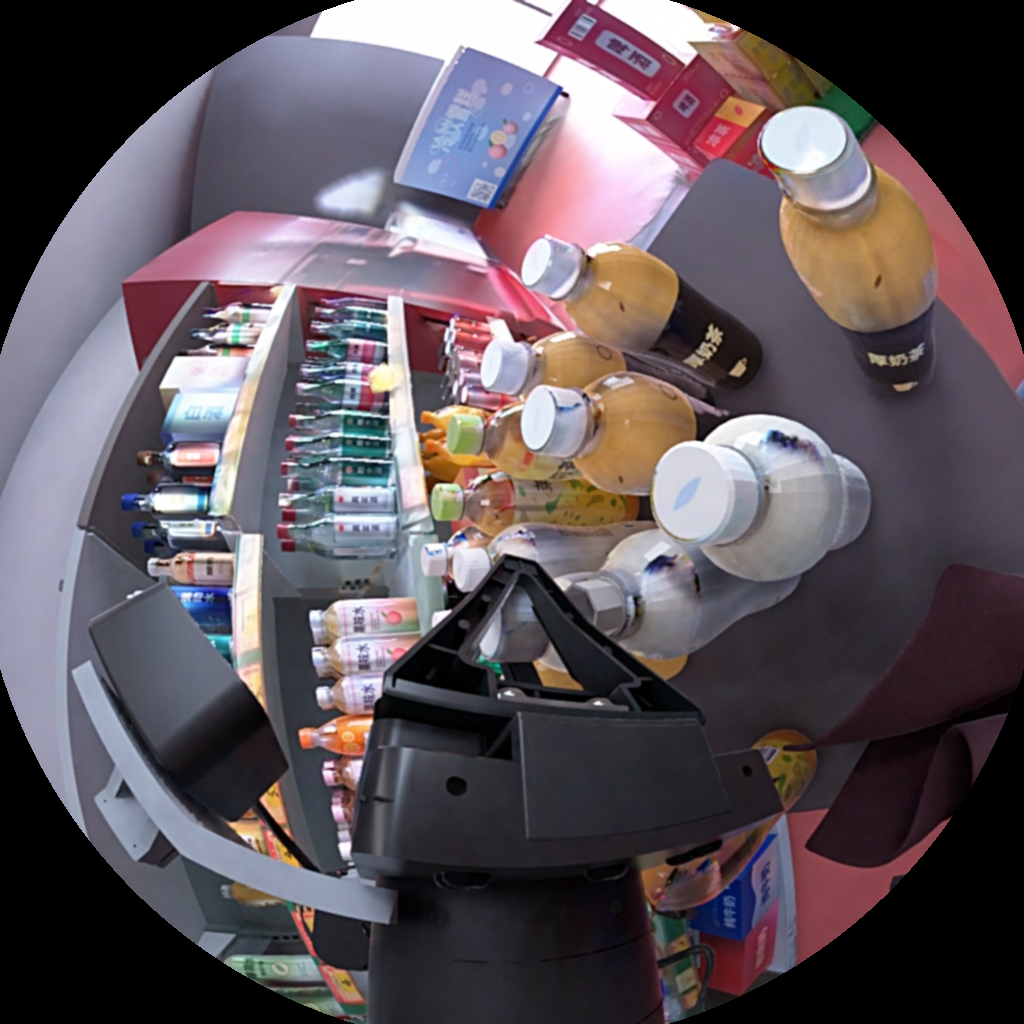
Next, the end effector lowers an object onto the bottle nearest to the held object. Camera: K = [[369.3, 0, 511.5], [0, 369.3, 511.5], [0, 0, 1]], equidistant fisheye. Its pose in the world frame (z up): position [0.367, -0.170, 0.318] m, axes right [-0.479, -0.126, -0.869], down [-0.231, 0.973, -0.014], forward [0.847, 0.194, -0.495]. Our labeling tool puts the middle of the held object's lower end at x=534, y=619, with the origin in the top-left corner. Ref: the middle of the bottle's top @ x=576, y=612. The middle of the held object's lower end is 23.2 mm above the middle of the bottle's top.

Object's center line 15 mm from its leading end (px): x=496, y=619
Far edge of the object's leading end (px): x=518, y=623
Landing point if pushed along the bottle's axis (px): x=582, y=611
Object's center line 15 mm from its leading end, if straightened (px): x=498, y=625

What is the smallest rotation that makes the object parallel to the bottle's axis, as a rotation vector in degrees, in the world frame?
[-4, -10, 0]

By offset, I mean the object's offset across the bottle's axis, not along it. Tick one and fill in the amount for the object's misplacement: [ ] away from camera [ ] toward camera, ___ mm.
Toward camera, 3.9 mm

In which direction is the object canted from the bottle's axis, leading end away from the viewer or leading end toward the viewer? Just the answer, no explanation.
Toward

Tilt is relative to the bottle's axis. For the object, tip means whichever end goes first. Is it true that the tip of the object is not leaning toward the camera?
No

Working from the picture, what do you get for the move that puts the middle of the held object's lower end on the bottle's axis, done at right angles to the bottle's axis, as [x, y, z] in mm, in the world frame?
[3.2, 2.3, 0.0]

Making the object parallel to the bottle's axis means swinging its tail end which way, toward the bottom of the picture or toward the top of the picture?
Down
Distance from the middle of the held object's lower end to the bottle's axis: 3.9 mm
